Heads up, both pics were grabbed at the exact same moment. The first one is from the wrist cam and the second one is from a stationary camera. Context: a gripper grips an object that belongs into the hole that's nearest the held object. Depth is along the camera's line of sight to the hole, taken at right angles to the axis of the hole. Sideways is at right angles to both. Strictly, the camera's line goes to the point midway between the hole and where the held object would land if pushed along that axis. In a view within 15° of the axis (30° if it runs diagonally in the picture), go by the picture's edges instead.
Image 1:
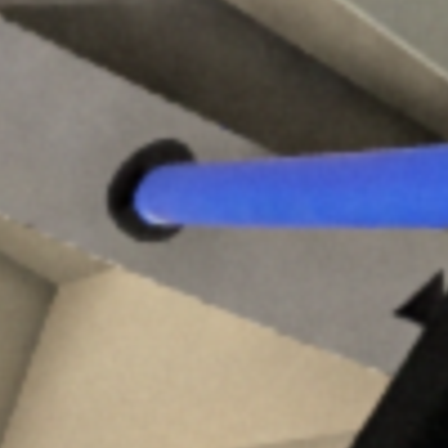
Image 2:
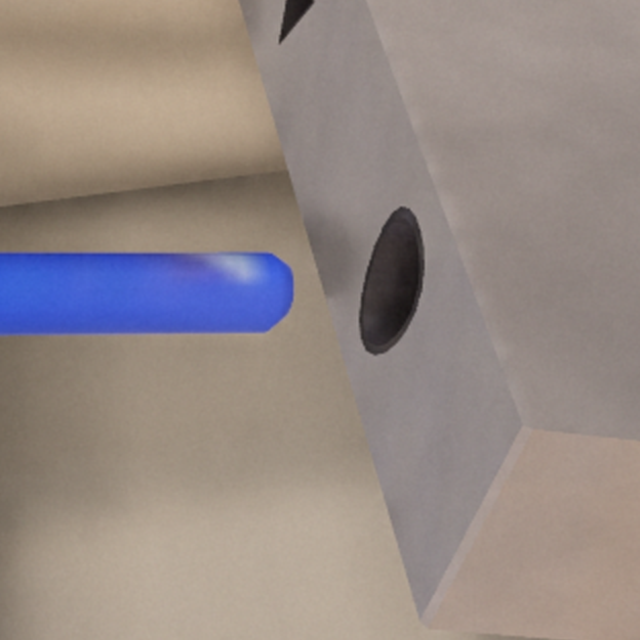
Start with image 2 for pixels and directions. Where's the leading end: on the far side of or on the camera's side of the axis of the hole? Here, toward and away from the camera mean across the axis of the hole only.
camera's side
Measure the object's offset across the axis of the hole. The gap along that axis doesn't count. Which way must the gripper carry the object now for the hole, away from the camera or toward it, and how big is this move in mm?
Away from the camera, 3.8 mm.
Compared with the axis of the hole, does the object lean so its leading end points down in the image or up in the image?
up
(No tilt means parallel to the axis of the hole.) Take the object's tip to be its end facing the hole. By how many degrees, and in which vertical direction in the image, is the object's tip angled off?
7° up
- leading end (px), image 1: (154, 194)
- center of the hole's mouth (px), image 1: (155, 188)
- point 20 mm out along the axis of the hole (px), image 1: (216, 209)
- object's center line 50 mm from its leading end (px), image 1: (350, 190)
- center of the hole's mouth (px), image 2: (390, 287)
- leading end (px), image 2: (290, 293)
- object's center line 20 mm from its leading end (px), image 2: (53, 295)
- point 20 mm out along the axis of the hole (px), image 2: (168, 258)
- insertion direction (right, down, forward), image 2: [0.95, 0.11, 0.28]
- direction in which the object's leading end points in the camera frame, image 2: [0.97, -0.01, 0.23]
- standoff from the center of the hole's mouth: 10.3 mm
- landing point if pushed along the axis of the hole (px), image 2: (404, 308)
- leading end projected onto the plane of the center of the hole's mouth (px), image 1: (125, 184)
